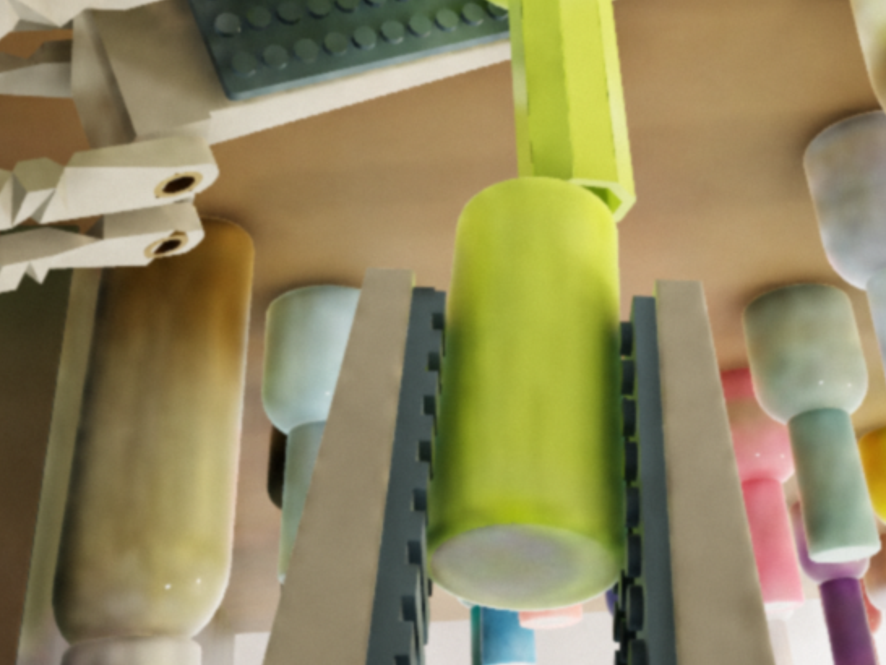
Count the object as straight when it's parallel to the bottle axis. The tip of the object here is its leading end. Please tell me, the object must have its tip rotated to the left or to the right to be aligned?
To the left.
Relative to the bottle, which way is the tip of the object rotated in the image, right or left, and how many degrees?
Right, 5 degrees
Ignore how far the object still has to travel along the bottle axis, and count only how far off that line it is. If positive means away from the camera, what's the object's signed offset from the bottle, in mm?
-7.0 mm
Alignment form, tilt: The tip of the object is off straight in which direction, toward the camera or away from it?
The tip is off straight by 13° away from the camera.
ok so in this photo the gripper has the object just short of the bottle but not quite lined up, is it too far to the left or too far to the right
too far to the left
